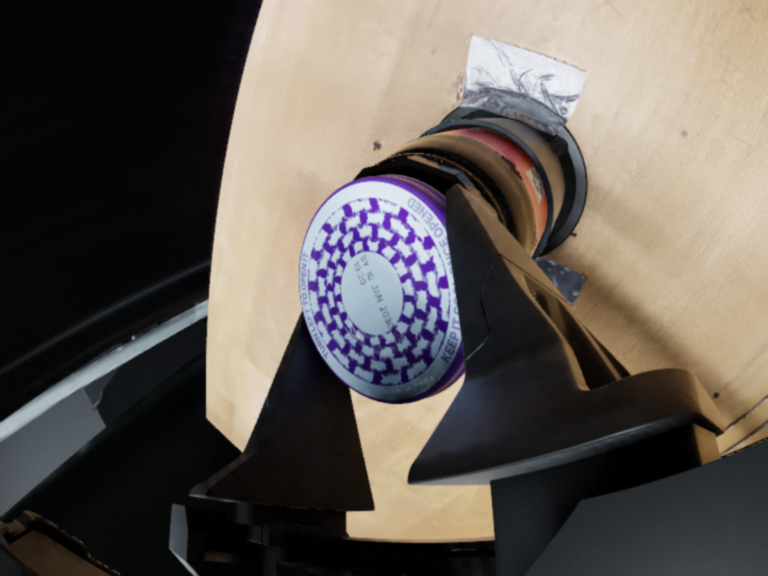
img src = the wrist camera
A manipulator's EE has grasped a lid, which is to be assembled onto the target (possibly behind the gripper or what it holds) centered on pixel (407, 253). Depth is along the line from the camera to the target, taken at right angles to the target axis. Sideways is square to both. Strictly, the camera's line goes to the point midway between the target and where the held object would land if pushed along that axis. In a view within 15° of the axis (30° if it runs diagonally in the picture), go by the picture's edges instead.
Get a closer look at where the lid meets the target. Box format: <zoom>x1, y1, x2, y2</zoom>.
<zoom>190, 70, 620, 500</zoom>
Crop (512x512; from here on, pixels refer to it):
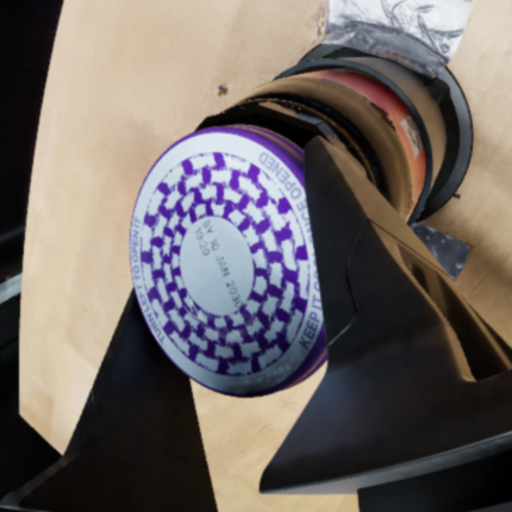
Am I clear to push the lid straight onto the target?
Not yet. Tilt the lid's tail end 19° down in the image, pivoting on its leading end. Shift the lid 4 mm up in the image and 5 mm closer to the camera. Then slide it straight on.
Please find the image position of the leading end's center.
(232,262)
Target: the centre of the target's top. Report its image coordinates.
(259,218)
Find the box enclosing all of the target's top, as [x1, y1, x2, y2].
[168, 105, 369, 315]
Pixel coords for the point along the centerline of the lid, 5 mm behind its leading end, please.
(218,265)
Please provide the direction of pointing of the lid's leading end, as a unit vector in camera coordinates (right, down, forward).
[0.65, -0.13, 0.75]
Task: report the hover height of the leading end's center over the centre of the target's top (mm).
15
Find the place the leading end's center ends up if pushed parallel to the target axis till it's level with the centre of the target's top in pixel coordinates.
(258,240)
